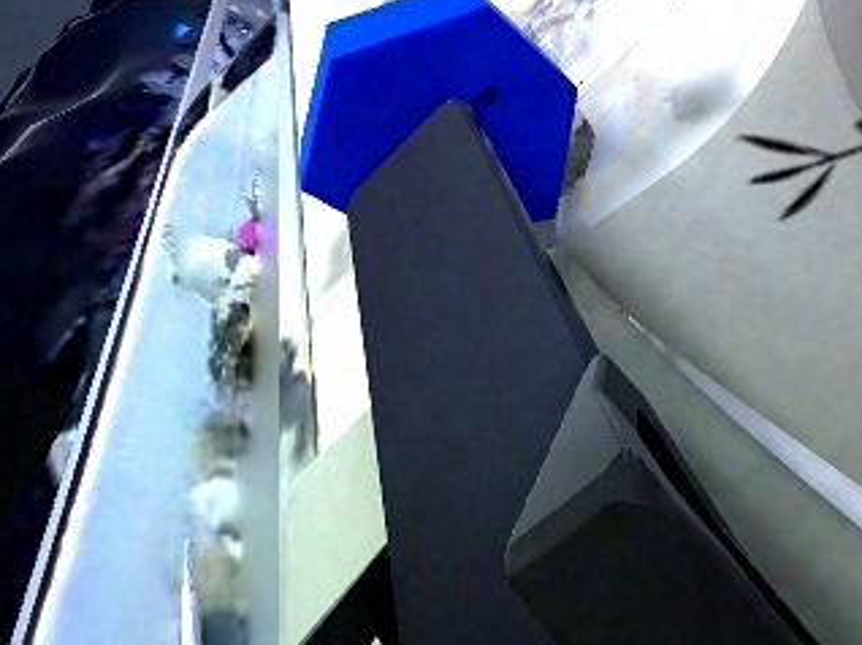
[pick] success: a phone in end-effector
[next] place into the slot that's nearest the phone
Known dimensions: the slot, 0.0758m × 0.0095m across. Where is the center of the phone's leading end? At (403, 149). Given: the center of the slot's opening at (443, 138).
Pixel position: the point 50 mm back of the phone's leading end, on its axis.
(430, 240)

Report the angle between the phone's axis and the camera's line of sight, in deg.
42°

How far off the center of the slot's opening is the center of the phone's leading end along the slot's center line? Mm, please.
19 mm

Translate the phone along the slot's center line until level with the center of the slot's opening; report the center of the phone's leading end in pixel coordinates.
(396, 124)

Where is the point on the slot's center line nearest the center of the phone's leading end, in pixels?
(453, 163)

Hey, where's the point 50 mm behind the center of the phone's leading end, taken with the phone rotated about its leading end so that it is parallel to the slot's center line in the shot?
(429, 238)

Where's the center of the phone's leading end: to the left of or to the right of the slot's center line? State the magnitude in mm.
left, 20 mm

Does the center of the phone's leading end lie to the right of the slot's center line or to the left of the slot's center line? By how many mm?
left, 20 mm

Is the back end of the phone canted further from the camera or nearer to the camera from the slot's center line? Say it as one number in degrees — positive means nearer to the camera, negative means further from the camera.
-1

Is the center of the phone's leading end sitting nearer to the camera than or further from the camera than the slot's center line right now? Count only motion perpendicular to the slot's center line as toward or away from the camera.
nearer

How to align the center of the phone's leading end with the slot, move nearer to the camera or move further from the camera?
further
